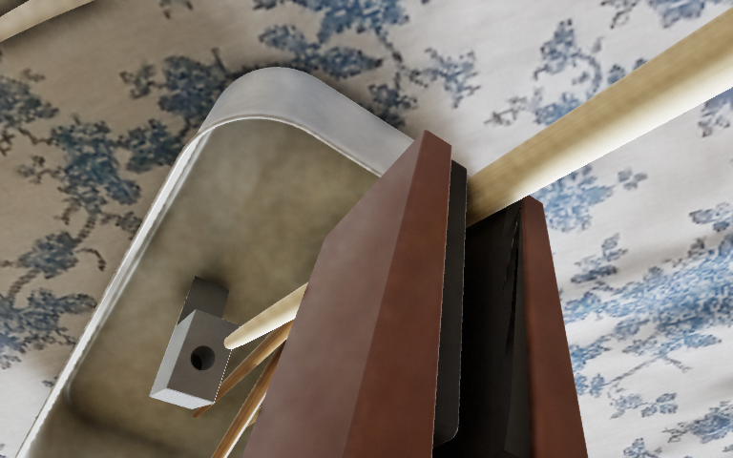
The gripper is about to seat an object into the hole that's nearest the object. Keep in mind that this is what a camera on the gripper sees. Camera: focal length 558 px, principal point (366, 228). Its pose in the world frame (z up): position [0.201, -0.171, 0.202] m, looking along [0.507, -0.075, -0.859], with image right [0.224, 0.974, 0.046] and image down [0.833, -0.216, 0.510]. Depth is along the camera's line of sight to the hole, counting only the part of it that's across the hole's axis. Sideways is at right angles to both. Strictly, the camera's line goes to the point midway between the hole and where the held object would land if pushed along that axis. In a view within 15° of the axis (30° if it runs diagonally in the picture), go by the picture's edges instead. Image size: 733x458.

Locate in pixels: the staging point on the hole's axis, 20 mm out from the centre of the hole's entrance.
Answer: (219, 348)

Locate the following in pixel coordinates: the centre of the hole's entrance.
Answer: (203, 358)

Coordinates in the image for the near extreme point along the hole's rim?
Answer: (191, 364)

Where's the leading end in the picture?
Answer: (229, 343)

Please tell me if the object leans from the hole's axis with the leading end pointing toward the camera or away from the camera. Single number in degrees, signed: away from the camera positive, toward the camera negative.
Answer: 1

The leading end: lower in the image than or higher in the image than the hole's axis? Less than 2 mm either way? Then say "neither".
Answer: neither

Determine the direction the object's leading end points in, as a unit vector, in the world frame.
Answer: [0.58, -0.59, -0.56]

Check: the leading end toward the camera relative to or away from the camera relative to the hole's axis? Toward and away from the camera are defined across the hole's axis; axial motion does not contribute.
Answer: Away

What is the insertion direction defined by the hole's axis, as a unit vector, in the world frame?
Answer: [0.57, -0.60, -0.55]
